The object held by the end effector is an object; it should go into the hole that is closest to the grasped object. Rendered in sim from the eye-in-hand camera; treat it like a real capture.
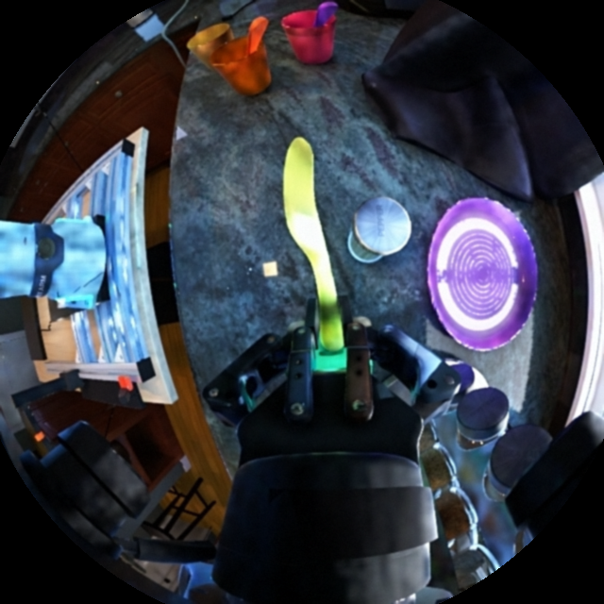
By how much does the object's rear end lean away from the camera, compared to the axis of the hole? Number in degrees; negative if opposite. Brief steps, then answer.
If it were straight, the object would be seen about 43° from end-on
It's seen about 42° from end-on
Its rear end leans 43 - 42 = 1° towards the camera, so its leading end points away from the camera
Answer: -1
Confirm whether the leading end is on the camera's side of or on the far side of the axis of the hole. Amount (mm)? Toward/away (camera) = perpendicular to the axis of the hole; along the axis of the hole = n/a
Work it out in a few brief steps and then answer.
Leading end at (334, 349), hole at (331, 353)
Gap along the axis ≈ 1.0 mm
Pushed straight in, it lands at (334, 350)
Its miss has a component of 2.4 px away from the camera
Scale that way ≈ 0.8 px/mm
Offset = 2.4 / 0.8 = 3.0 mm
Answer: 3.0 mm to the far side
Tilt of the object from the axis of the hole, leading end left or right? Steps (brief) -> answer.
Leading end at (334, 349)
50 mm back along its center line: (326, 307)
If it were straight, that would be at (329, 306)
The difference has a component of 2.7 px left
At about 1.27 px/mm, that's 2.7 / 1.27 = 2.1 mm
Its rear end leans asin(2.1 / 50) = 2° that way, so its leading end points right
Answer: Right
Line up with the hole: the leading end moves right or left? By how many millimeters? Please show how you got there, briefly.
Leading end at (334, 349), hole at (331, 353)
Gap along the axis ≈ 1.0 mm
Pushed straight in, it lands at (334, 350)
Its miss has a component of 4.1 px right
Scale that way ≈ 1.08 px/mm
Offset = 4.1 / 1.08 = 3.8 mm
Answer: 3.8 mm left
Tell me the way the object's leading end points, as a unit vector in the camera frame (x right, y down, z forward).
[0.22, 0.79, 0.57]
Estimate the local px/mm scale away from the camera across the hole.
0.8
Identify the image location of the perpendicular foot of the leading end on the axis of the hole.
(331, 352)
